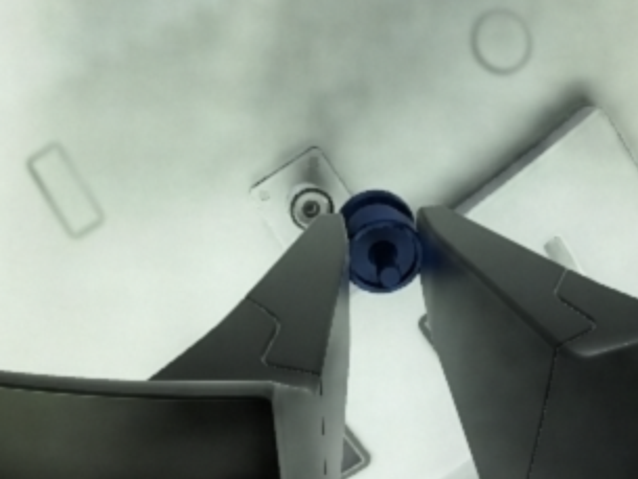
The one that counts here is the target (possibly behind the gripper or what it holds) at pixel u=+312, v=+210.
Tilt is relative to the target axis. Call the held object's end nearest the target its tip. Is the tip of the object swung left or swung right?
It's swung right.
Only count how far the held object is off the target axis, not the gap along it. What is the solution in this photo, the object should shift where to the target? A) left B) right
A
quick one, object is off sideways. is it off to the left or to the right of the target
to the right
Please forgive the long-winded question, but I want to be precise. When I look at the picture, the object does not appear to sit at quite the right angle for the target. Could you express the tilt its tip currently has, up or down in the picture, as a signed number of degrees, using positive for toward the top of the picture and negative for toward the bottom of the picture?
+13°
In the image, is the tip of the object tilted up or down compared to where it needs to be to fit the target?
up
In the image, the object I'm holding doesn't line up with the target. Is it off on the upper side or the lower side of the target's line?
lower
